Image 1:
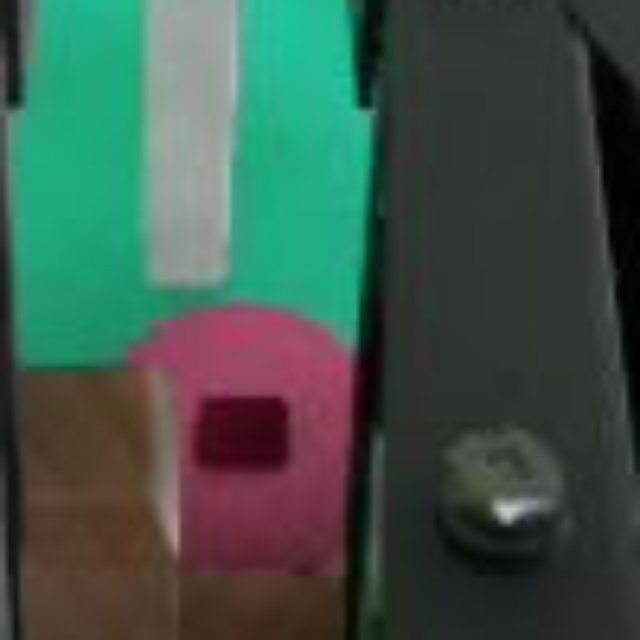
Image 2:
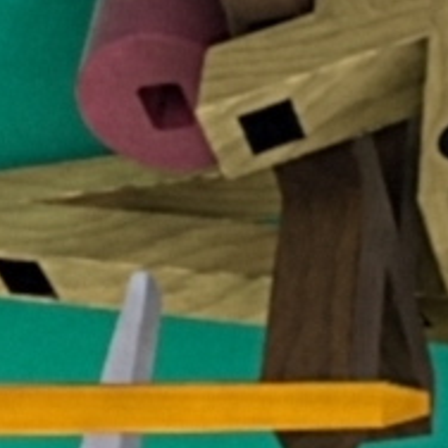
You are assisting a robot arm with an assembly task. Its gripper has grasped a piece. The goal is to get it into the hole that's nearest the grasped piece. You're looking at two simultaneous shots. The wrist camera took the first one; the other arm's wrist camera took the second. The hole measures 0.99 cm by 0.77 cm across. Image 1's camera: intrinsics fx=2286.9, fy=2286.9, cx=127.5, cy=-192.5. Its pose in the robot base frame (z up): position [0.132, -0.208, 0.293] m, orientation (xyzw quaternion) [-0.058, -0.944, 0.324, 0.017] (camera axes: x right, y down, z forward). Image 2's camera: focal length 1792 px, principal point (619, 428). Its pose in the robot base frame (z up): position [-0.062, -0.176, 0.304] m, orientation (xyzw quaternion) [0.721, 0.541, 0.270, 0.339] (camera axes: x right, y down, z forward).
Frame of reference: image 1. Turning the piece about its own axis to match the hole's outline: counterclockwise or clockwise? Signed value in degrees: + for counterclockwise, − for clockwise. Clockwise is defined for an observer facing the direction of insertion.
0

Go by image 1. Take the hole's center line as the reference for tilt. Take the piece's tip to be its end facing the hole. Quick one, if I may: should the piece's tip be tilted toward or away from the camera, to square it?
Away

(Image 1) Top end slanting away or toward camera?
away

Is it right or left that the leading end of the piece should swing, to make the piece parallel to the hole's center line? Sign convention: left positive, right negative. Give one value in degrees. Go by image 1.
1
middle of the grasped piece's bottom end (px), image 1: (184, 272)
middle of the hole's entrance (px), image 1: (240, 433)
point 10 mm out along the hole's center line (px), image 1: (244, 391)
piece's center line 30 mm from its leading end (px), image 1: (187, 86)
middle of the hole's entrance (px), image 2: (166, 106)
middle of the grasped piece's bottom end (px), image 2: (148, 283)
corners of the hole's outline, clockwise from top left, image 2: (133, 87), (178, 81), (199, 125), (155, 131)
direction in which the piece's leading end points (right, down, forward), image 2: [0.01, -0.79, 0.62]
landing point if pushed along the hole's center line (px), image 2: (177, 134)
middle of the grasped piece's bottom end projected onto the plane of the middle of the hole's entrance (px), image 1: (179, 430)
